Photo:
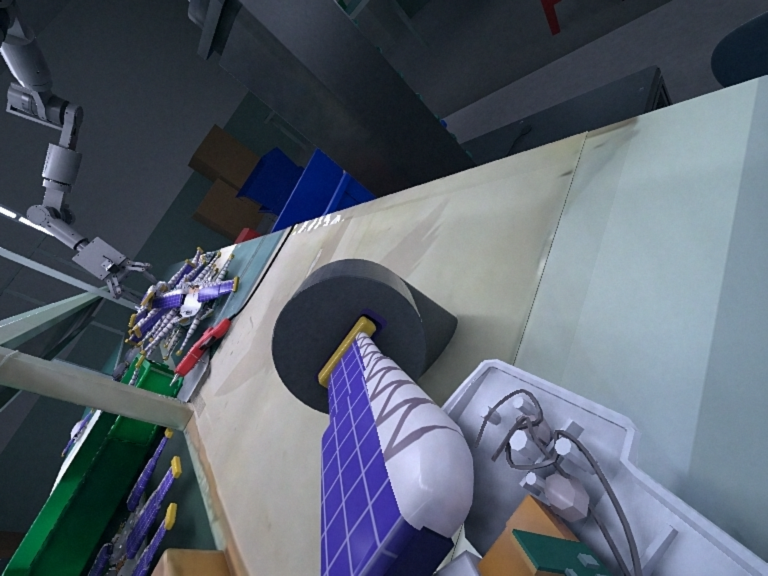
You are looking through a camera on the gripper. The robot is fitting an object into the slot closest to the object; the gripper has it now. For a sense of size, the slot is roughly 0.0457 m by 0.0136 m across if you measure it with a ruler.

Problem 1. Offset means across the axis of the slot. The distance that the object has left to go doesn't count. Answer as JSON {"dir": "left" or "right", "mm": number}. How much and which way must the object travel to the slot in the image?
{"dir": "right", "mm": 2.4}
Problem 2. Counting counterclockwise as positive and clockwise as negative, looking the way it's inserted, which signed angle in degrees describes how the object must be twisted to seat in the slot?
3°
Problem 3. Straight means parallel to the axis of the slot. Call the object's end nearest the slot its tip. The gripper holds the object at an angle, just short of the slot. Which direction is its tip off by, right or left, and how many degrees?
Left, 10 degrees
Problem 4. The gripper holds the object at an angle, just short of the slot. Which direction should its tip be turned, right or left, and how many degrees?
Right, 10 degrees
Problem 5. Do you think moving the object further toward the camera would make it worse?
Yes
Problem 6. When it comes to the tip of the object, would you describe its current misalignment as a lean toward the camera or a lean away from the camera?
Away
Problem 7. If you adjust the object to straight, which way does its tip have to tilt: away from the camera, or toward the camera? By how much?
Toward the camera, 6 degrees
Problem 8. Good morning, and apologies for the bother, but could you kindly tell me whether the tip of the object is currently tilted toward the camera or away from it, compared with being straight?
Away
